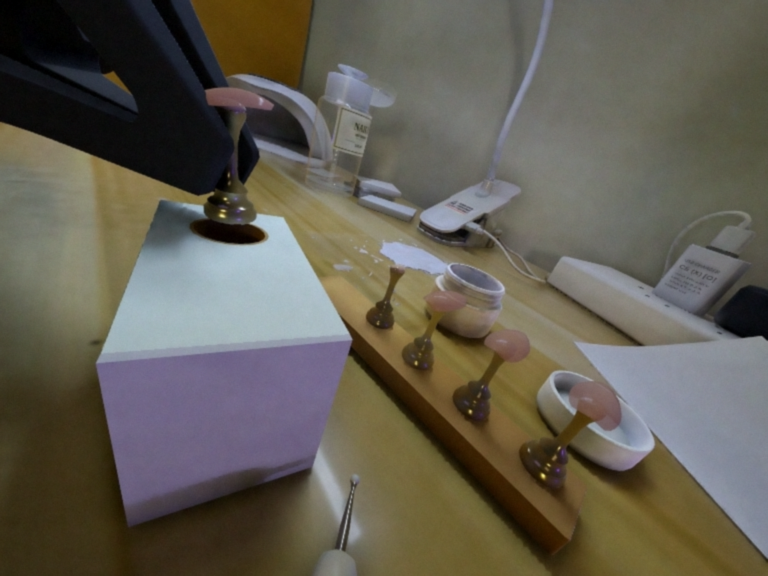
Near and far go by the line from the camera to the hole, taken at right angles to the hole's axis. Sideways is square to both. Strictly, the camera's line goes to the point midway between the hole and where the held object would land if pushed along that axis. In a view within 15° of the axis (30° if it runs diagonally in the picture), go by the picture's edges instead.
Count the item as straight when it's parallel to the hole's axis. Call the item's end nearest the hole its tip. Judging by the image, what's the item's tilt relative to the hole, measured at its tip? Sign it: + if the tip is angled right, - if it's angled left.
3°
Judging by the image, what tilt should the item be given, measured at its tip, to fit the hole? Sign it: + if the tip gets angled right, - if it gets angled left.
-3°
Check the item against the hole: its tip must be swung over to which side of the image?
Left
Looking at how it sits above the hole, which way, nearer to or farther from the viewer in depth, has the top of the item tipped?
Toward the viewer
